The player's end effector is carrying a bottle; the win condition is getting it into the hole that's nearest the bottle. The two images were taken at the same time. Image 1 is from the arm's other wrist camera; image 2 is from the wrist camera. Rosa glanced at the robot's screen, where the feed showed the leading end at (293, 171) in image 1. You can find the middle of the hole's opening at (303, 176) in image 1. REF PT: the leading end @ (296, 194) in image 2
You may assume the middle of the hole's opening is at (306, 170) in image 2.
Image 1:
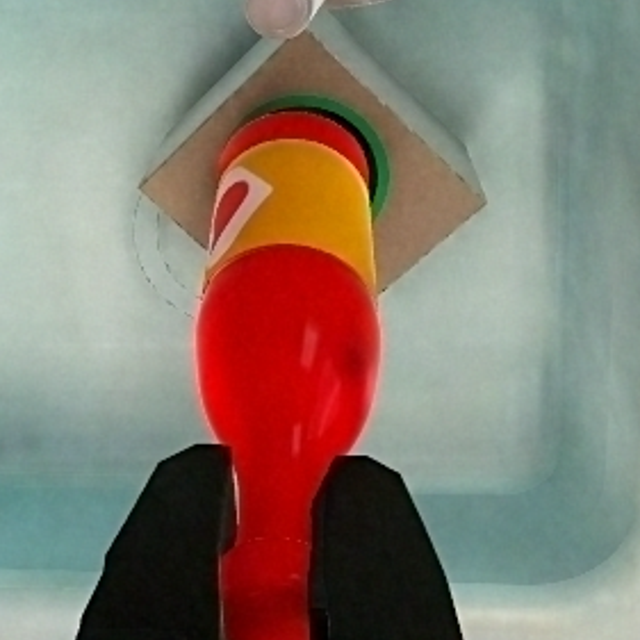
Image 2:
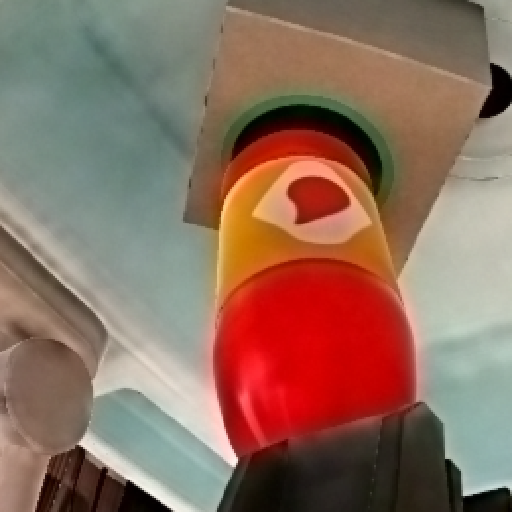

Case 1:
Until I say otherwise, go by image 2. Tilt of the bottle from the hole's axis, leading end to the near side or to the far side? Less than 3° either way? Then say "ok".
Far side
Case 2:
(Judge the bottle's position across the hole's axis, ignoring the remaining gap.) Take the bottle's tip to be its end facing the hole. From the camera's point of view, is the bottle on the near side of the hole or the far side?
The far side.
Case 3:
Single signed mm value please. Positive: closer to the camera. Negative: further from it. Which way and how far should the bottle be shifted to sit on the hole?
4
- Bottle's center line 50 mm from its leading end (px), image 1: (288, 323)
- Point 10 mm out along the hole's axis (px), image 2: (299, 197)
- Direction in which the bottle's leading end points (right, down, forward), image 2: [-0.16, -0.69, 0.70]
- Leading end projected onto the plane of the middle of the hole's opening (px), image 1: (293, 164)
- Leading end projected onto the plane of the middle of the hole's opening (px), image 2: (299, 181)
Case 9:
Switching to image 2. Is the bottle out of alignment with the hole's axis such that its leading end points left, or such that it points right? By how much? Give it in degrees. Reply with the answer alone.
Left, 10°
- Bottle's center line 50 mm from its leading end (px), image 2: (312, 343)
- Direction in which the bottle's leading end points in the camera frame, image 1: [0.10, -0.52, 0.85]
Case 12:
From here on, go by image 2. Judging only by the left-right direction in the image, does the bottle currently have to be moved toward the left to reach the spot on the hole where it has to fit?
No
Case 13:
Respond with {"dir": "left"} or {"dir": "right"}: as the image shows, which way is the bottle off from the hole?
{"dir": "left"}
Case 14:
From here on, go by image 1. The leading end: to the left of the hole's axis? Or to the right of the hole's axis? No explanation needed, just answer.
Left
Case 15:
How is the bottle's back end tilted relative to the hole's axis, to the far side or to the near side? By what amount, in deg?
Far side, 14°
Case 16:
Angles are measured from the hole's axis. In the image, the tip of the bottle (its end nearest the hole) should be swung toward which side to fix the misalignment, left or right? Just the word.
right
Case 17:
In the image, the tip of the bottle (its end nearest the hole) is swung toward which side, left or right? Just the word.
left
